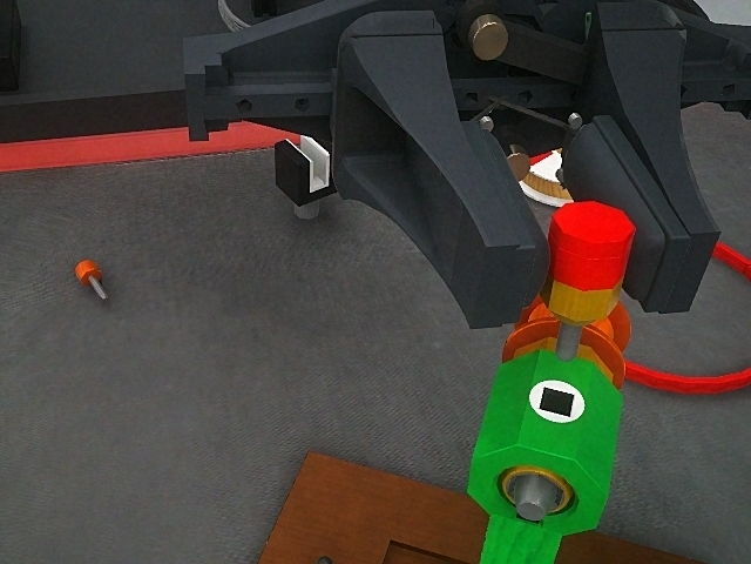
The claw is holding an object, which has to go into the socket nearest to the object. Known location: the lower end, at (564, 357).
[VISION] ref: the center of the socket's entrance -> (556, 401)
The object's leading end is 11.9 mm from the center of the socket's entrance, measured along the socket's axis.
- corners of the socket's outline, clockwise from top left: (545, 387), (572, 394), (568, 415), (540, 407)
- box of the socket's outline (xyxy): [540, 387, 572, 415]
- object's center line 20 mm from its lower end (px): (579, 287)
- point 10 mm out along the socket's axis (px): (564, 372)
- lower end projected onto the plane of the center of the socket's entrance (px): (555, 391)
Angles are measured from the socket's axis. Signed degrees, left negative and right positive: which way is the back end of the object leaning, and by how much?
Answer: -3°
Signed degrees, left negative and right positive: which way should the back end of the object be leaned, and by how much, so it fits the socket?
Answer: +3°
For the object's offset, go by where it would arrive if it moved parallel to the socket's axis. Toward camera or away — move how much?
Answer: 2.8 mm toward the camera.
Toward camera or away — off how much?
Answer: 2.8 mm away from the camera.
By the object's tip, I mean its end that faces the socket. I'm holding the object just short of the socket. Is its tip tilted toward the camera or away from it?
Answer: Toward the camera.
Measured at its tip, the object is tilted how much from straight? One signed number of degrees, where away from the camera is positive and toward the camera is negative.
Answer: -7°
